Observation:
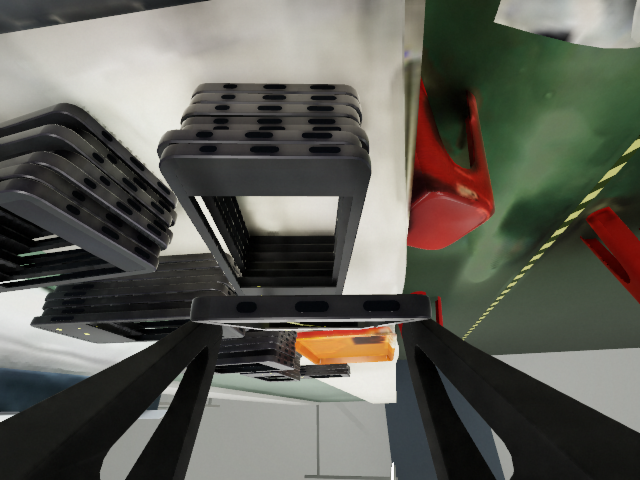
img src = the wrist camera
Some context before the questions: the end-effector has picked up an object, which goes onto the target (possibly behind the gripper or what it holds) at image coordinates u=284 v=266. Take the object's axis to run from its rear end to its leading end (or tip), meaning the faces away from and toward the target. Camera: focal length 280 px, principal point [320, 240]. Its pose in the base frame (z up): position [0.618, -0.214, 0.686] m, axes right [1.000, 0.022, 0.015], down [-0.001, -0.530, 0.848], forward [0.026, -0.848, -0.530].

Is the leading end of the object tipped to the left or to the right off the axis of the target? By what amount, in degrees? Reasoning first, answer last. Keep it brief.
Leading end at [313, 311]
10 mm back along its center line: [313, 330]
If it were straight, that would be at [313, 329]
The difference has a component of 0.3 px to the right
At about 1.79 px/mm, that's 0.3 / 1.79 = 0.2 mm
Its rear end leans asin(0.2 / 10) = 1° that way, so its leading end points to the left
So: Left, 1 degree
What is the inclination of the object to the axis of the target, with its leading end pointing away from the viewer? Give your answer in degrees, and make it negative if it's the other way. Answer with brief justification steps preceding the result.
If it were straight, the object would be seen about 72° from end-on
It's seen about 85° from end-on
Its rear end leans 85 - 72 = 13° away from the viewer, so its leading end points toward the viewer
So: -13
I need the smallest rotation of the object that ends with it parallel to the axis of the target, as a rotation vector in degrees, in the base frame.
[-13, 0, 0]
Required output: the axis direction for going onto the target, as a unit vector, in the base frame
[0.00, 0.00, -1.00]
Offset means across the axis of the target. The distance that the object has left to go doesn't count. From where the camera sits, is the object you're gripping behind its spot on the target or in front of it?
Behind
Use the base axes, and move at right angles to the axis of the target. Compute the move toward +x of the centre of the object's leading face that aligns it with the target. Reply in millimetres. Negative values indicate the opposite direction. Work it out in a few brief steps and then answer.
Move to the right ≈ -17.2 mm, along [1.00, -0.05, 0.00]
Move away from the viewer ≈ -11.0 mm, along [-0.05, -1.00, 0.00]
x: -17.2 × 1.0 + -11.0 × -0.05 = -16.6 mm
So: -16.6
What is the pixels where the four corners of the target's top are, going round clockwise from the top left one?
[147, 155], [377, 156], [338, 310], [246, 311]
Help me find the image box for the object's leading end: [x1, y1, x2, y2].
[186, 288, 434, 320]
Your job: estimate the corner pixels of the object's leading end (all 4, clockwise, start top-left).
[186, 291], [434, 288], [357, 319], [269, 320]
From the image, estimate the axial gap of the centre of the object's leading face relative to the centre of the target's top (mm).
23.2 mm
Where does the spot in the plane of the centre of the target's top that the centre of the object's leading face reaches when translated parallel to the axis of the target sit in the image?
[313, 275]
